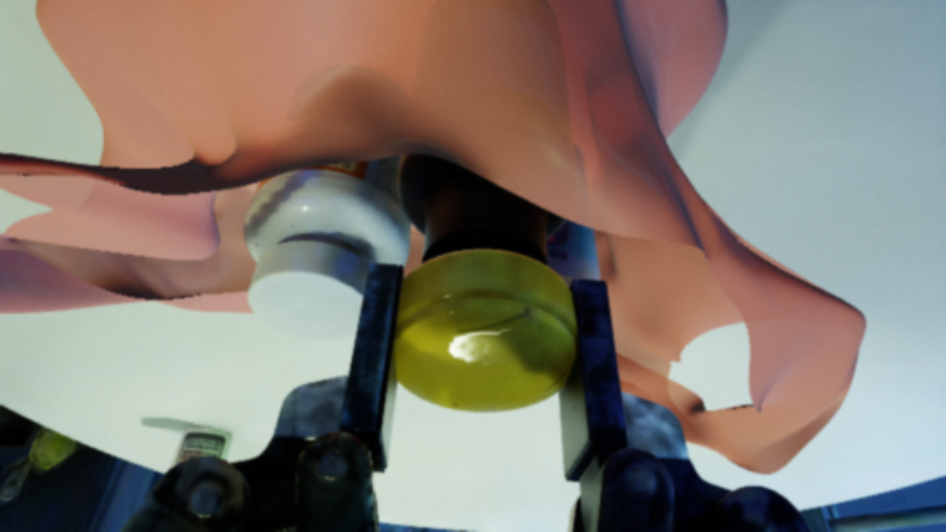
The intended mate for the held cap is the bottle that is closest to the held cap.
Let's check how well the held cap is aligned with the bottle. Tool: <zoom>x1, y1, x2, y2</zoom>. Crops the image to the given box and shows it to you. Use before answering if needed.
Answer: <zoom>310, 70, 610, 370</zoom>
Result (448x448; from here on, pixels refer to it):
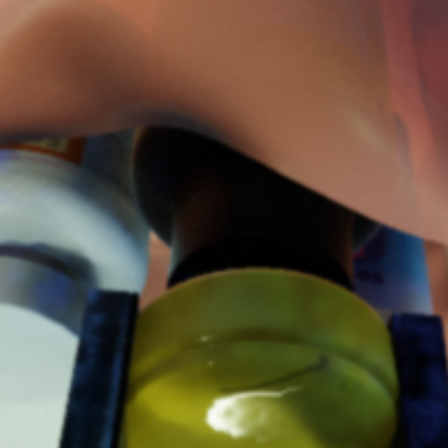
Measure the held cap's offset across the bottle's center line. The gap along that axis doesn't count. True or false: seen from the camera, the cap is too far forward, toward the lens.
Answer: True
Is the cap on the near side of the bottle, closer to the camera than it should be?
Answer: Yes
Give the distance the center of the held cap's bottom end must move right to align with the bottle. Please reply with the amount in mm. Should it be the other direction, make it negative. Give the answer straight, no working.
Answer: -0.1
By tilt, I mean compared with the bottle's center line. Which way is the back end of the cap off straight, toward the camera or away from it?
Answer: Toward the camera, by 5°.
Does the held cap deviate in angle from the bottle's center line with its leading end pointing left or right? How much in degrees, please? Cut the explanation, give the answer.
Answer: Left, 1°
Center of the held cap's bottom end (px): [258, 361]
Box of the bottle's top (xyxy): [166, 236, 353, 350]
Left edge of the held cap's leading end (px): [125, 359]
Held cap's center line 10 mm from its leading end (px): [257, 417]
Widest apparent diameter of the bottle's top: 187 px
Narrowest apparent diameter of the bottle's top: 114 px
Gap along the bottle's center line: 17.3 mm
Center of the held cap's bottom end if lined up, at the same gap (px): [257, 385]
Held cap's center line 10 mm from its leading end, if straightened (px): [256, 420]
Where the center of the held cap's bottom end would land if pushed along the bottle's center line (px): [261, 272]
